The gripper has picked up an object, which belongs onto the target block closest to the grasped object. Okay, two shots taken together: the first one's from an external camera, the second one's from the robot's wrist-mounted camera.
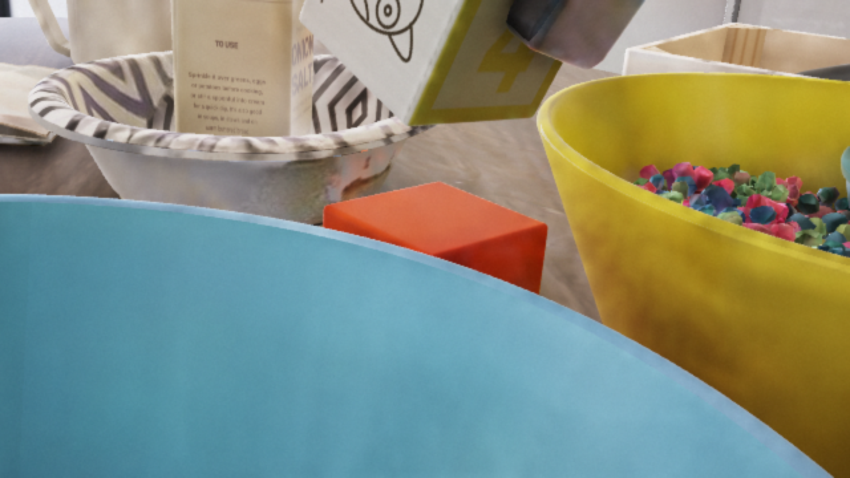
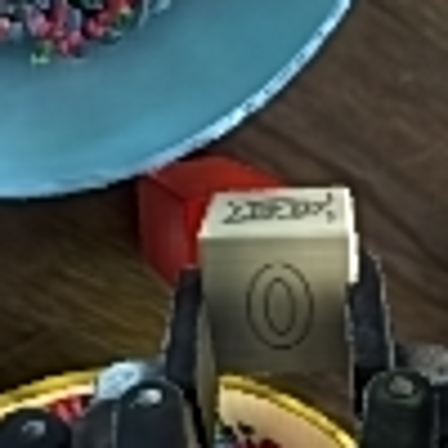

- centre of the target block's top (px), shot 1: [435, 213]
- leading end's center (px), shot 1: [417, 71]
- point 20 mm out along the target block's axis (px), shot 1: [445, 101]
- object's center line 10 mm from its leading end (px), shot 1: [441, 16]
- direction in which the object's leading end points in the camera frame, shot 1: [-0.38, 0.75, 0.53]
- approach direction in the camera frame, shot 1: [-0.07, 0.93, 0.37]
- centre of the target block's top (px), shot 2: [243, 251]
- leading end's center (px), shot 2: [283, 252]
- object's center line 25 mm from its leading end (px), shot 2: [280, 297]
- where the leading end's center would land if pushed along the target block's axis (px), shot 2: [248, 229]
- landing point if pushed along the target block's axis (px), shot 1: [407, 216]
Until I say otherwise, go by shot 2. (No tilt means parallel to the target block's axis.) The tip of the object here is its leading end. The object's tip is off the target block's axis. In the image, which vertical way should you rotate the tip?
Down
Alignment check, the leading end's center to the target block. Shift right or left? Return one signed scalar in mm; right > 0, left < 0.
-1
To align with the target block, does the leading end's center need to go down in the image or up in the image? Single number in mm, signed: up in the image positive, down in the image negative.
-5
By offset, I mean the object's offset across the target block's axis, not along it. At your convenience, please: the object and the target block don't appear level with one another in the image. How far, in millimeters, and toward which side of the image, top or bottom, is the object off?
Toward the top, 5 mm
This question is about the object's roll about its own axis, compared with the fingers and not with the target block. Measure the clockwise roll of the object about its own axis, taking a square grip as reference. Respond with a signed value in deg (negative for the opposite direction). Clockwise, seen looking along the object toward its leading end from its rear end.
1
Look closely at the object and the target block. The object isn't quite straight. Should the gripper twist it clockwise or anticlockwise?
clockwise
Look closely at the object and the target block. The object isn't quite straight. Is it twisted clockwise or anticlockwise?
anticlockwise
